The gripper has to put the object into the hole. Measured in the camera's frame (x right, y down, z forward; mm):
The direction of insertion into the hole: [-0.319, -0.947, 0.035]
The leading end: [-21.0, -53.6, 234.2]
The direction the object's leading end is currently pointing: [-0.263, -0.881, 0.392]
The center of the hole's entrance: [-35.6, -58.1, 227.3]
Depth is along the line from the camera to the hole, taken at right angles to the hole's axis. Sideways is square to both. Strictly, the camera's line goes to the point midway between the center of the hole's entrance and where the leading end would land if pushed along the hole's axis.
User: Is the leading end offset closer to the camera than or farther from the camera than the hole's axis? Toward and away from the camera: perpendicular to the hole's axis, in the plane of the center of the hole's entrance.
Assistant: Farther
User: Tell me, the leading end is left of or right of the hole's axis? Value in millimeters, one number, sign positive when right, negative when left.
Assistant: +12.6
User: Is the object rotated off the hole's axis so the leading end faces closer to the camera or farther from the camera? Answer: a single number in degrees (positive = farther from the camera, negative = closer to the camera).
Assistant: +21
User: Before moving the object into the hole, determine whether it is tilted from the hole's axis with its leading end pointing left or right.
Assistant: Right
